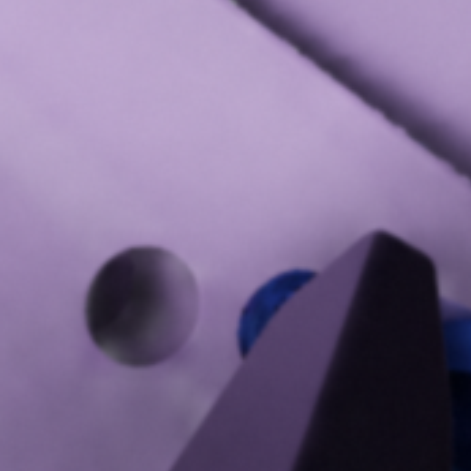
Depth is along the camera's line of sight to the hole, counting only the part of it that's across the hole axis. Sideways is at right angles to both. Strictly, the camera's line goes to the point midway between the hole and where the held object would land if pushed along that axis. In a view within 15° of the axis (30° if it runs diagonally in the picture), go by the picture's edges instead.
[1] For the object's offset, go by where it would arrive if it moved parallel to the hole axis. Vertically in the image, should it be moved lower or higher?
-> Lower

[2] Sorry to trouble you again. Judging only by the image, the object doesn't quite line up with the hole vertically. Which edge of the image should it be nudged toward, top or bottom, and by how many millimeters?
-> Bottom, 2.7 mm

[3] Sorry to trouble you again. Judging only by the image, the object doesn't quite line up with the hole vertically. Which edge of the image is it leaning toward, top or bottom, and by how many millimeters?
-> Top, 2.7 mm

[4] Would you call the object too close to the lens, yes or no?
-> No

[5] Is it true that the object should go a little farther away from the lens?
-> No

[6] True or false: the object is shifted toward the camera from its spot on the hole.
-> False

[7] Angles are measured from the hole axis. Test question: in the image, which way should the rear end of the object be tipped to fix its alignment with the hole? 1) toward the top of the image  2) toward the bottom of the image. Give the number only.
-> 1

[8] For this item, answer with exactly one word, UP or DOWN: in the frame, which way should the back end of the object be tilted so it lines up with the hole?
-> UP

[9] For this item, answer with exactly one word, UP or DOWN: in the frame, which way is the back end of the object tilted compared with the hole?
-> DOWN

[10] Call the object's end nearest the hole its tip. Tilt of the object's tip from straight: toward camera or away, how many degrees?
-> Away, 4°

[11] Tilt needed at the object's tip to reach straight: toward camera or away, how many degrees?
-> Toward, 4°
